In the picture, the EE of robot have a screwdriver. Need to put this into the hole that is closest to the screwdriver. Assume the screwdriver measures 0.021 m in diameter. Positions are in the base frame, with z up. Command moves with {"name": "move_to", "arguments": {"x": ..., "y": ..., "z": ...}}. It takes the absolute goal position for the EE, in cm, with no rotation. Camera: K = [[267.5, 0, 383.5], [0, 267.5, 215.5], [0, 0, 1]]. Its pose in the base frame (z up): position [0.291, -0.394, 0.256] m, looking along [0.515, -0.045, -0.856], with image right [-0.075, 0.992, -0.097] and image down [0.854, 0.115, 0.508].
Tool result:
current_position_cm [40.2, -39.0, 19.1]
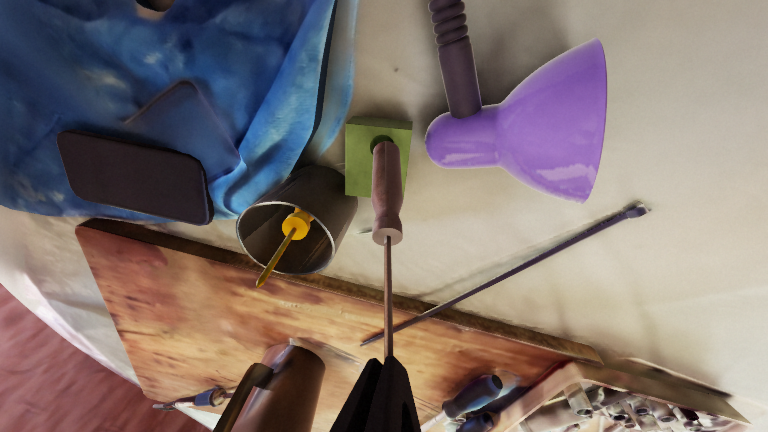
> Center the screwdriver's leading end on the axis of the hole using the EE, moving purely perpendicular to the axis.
{"name": "move_to", "arguments": {"x": 40.4, "y": -39.4, "z": 19.1}}
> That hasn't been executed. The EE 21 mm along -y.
{"name": "move_to", "arguments": {"x": 40.2, "y": -41.1, "z": 19.1}}
